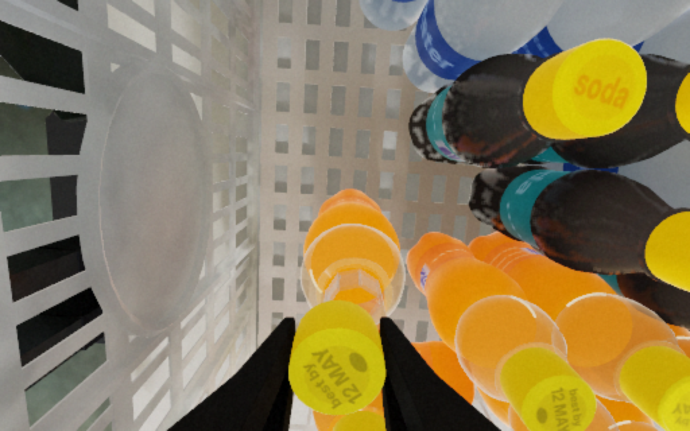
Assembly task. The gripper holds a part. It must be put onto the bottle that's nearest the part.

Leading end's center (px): (337, 338)
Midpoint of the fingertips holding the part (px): (337, 332)
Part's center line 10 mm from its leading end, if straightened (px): (336, 356)
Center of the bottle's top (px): (354, 313)
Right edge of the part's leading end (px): (378, 338)

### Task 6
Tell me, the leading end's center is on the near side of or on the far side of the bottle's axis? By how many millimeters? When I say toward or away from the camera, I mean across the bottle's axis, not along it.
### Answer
4.9 mm to the far side

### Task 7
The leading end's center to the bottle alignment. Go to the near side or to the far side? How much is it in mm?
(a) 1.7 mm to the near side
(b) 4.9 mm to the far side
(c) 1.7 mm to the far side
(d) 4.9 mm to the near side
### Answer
d

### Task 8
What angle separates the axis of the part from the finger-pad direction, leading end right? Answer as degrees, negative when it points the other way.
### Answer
-1
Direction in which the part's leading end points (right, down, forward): [-0.02, -0.18, 0.98]
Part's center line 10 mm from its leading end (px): (337, 356)
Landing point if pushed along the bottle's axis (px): (337, 326)
